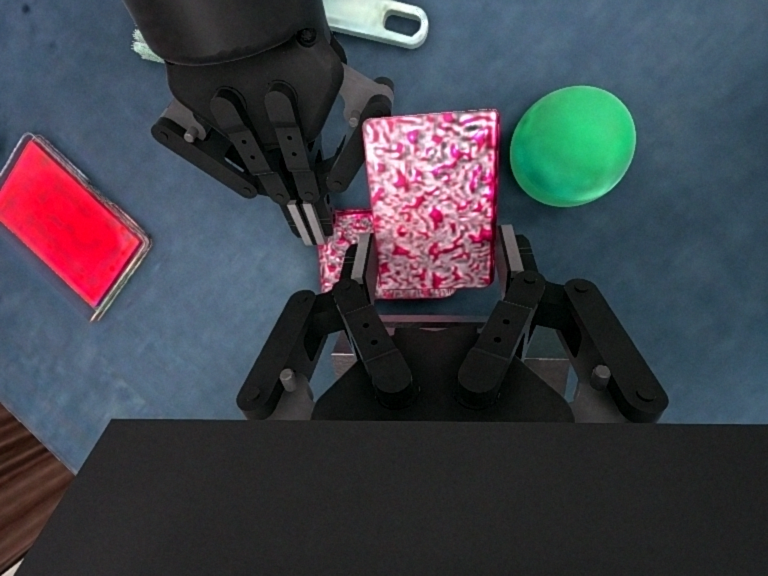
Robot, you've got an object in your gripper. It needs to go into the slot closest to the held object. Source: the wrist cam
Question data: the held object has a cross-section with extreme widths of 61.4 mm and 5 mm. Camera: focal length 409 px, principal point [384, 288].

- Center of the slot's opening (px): [430, 324]
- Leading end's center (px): [436, 288]
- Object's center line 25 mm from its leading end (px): [435, 246]
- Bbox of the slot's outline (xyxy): [376, 321, 485, 328]
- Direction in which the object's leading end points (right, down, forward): [0.10, 0.86, 0.50]
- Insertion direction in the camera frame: [0.09, 0.87, 0.49]
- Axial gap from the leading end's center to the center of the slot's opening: 25 mm
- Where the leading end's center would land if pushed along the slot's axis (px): [438, 326]
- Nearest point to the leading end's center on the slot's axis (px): [428, 287]
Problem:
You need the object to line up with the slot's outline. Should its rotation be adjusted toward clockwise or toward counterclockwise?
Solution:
It should be adjusted toward clockwise.
